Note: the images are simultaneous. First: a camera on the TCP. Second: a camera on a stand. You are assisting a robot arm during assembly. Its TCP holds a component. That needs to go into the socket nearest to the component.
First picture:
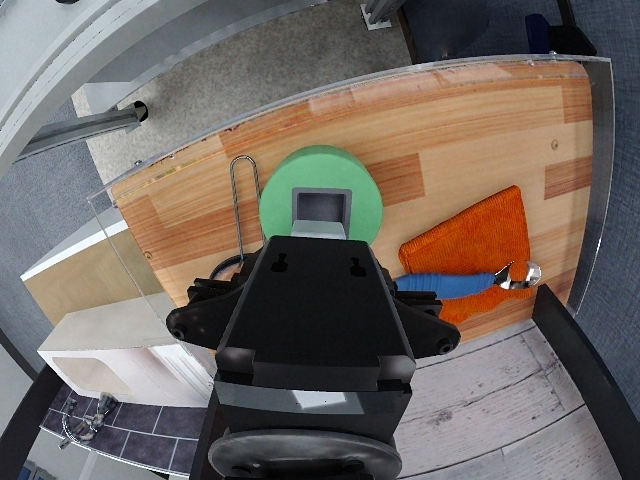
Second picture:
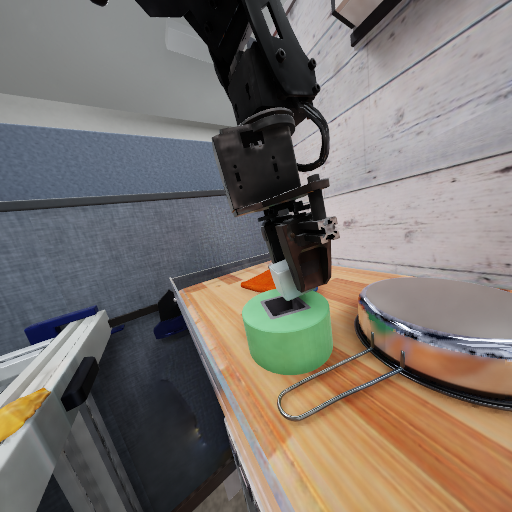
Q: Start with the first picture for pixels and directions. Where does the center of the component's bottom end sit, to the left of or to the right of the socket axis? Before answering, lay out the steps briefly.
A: Leading end at [316, 243], socket at [321, 216]
Gap along the axis ≈ 10.6 mm
Pushed straight in, it lands at [316, 234]
Its miss has a component of 4.0 px to the left
Scale that way ≈ 1.8 px/mm
Offset = 4.0 / 1.8 = 2.2 mm
=> left
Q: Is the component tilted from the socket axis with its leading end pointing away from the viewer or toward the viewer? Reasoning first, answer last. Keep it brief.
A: If it were straight, the component would be seen about 28° from end-on
It's seen about 18° from end-on
Its tail end leans 28 - 18 = 10° toward the viewer, so its leading end points away from the viewer
=> away
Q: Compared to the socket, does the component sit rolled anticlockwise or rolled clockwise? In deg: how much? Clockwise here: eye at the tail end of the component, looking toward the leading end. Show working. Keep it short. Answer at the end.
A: Across its leading end, its midline runs from [293, 241] to [340, 244]
Matched to the socket, that would run from [293, 242] to [340, 243]
So it's rolled about 2° clockwise
=> clockwise, 2°
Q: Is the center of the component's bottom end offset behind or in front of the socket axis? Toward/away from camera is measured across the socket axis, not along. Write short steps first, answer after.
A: The first picture: leading end at [316, 243], socket at [321, 216]
The second picture: leading end at [295, 289], socket at [283, 304]
Let g be the gap along the axis, d the offset away from the first picture's camera, and s the offset to the right in the first picture
s ≈ -2.2 mm
In the first picture it looks 14.3 mm out along the axis: 0.39 g + 0.92 d + 0.02 s = 14.3
In the second picture it looks 10.1 mm out along the axis: 0.88 g + 0.16 d + 0.44 s = 10.1
Solving: g = 10.6 mm, d = 11.1 mm
=> behind
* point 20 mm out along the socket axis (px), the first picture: [321, 232]
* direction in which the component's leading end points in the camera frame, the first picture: [0.00, -0.31, 0.95]
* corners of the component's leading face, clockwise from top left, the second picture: [276, 290], [301, 279], [317, 289], [287, 302]
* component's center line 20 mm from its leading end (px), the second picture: [288, 267]
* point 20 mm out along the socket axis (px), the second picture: [279, 281]
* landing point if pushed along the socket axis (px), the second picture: [296, 301]
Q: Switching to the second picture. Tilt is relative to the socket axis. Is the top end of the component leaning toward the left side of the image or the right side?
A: Left side
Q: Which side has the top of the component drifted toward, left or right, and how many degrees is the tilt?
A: Left, 9°
